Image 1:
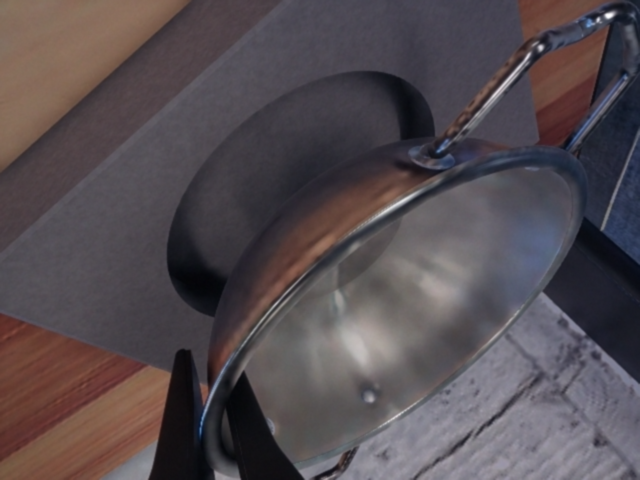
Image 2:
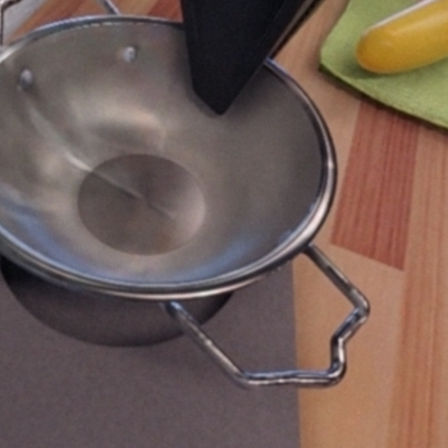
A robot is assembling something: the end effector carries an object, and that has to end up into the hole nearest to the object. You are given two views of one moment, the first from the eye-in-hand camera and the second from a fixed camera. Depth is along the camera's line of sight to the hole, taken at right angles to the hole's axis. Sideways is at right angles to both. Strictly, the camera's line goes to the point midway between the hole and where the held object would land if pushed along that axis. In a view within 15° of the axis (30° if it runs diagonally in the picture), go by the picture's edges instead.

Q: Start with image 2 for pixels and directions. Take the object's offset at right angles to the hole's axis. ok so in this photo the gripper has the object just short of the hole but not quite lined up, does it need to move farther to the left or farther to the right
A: farther to the left

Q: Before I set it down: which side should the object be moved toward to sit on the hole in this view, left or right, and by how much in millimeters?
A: Left, 3.9 millimeters

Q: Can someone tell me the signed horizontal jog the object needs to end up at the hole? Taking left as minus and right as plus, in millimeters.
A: -3.9 mm
